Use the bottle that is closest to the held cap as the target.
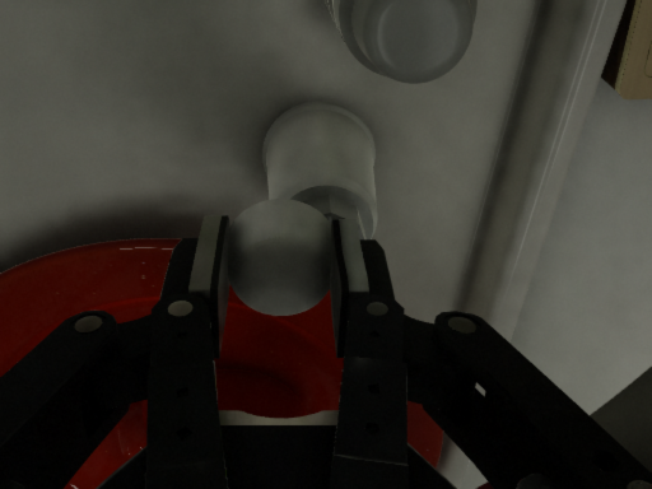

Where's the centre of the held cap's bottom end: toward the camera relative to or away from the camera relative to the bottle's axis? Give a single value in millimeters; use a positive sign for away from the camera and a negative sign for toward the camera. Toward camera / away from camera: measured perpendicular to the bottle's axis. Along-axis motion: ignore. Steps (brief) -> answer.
Leading end at (281, 247), bottle at (326, 248)
Gap along the axis ≈ 14.2 mm
Pushed straight on, it lands at (282, 221)
Its miss has a component of 28.3 px toward the camera
Scale that way ≈ 2.68 px/mm
Offset = 28.3 / 2.68 = 10.6 mm
=> -10.6
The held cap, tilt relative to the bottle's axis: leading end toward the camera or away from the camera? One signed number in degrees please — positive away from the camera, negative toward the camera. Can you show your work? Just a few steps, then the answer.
If it were straight, the held cap would be seen about 35° from end-on
It's seen about 33° from end-on
Its tail end leans 35 - 33 = 2° toward the camera, so its leading end points away from the camera
=> 2
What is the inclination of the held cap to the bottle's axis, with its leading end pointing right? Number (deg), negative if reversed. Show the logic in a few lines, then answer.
Leading end at (281, 247)
10 mm back along its center line: (281, 267)
If it were straight, that would be at (281, 268)
The difference has a component of 0.1 px right
At about 3.63 px/mm, that's 0.1 / 3.63 = 0.0 mm
Its tail end leans asin(0.0 / 10) = 0° that way
=> 0
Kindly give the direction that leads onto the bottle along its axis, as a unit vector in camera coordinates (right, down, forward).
[-0.05, -0.56, 0.83]
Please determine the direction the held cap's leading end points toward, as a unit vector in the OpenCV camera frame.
[-0.05, -0.54, 0.84]
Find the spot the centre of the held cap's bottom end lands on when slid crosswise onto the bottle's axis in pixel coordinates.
(329, 275)
